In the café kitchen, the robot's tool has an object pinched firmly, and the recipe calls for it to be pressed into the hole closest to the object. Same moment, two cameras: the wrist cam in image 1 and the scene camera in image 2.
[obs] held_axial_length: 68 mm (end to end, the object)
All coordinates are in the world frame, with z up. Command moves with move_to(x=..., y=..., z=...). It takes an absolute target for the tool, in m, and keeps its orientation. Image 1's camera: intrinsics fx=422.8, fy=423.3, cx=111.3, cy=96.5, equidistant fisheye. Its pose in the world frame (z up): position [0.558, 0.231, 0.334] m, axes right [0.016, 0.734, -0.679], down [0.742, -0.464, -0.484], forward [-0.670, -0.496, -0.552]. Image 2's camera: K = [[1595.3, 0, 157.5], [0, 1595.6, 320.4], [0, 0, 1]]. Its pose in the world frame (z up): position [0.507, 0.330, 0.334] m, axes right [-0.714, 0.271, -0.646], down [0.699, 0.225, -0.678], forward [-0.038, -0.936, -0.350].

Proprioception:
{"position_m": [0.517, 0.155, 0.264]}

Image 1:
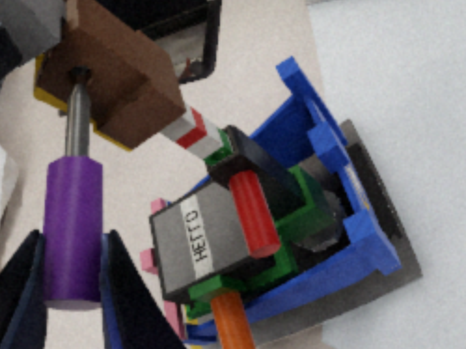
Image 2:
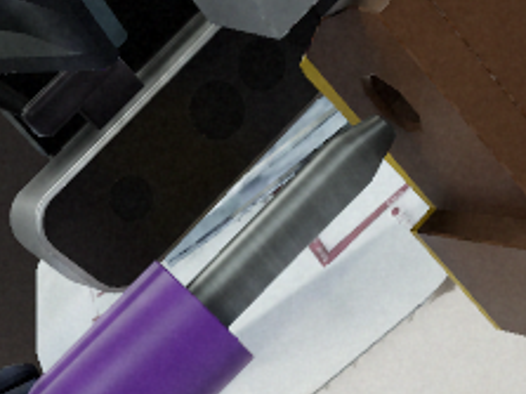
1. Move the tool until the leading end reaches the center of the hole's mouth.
move_to(x=0.516, y=0.157, z=0.266)
